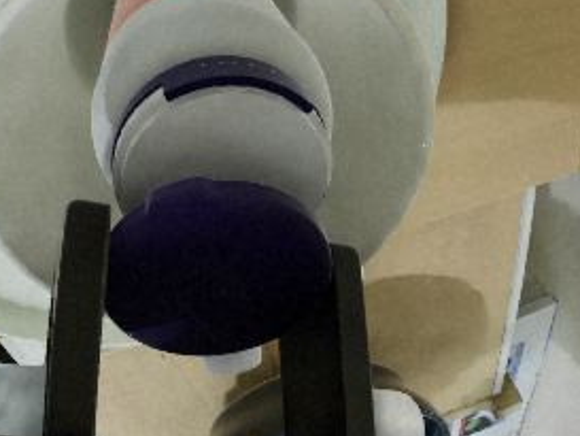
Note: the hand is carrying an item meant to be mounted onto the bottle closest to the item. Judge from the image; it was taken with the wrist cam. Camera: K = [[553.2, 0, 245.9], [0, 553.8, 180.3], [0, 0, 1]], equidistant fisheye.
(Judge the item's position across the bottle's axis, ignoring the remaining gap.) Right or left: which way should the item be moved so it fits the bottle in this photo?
right

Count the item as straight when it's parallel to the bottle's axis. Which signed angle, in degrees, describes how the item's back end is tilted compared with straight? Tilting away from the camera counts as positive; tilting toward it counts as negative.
+4°

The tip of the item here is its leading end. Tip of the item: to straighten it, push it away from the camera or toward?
Away

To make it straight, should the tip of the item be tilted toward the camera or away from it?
The tip should be tilted 4° away from the camera.

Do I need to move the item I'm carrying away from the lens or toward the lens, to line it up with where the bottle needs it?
I need to move it toward the lens.
